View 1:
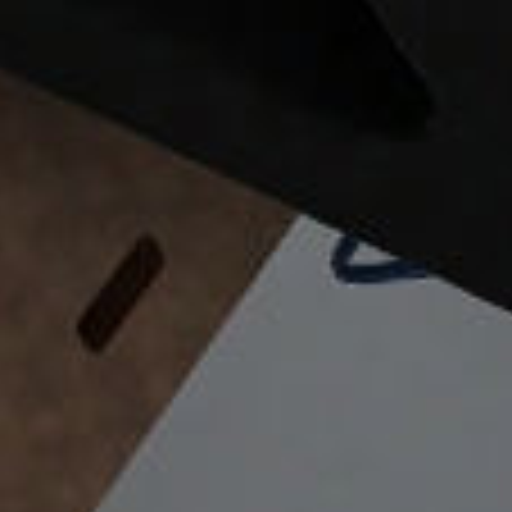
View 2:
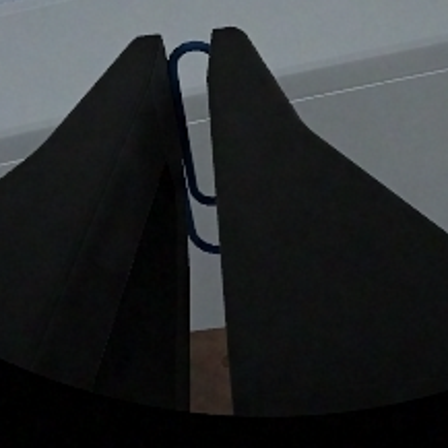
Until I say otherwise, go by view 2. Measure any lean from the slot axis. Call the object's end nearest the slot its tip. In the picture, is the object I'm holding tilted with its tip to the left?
Yes
